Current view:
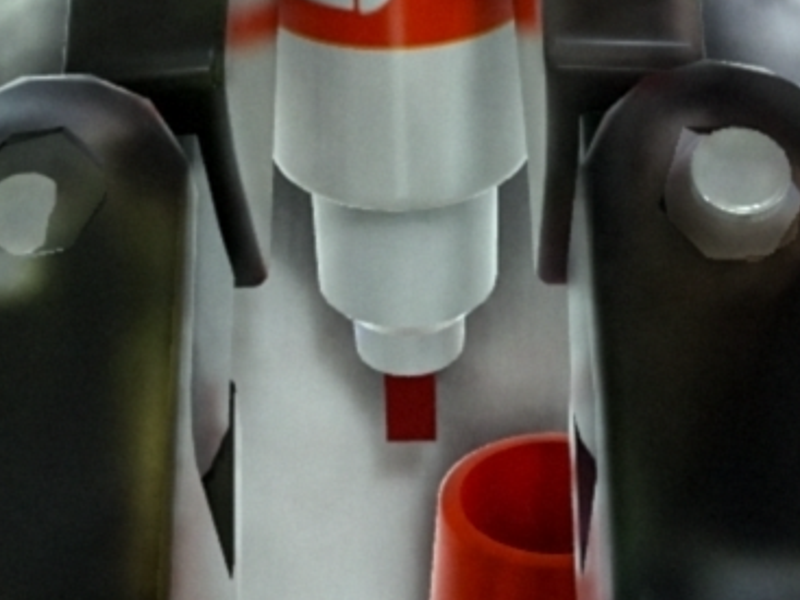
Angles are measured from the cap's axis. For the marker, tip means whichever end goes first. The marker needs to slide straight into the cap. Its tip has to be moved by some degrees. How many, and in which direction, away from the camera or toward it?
4 degrees, toward the camera.

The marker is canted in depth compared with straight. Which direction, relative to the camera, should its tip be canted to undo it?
Toward the camera

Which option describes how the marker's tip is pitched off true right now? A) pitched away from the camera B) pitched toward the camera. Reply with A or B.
A

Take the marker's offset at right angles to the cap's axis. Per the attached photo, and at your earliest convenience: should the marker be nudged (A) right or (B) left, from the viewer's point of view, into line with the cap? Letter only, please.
A

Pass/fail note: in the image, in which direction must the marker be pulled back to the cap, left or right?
Right

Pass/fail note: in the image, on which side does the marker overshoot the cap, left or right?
Left

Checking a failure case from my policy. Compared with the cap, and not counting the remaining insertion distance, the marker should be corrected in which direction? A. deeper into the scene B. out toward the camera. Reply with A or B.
B
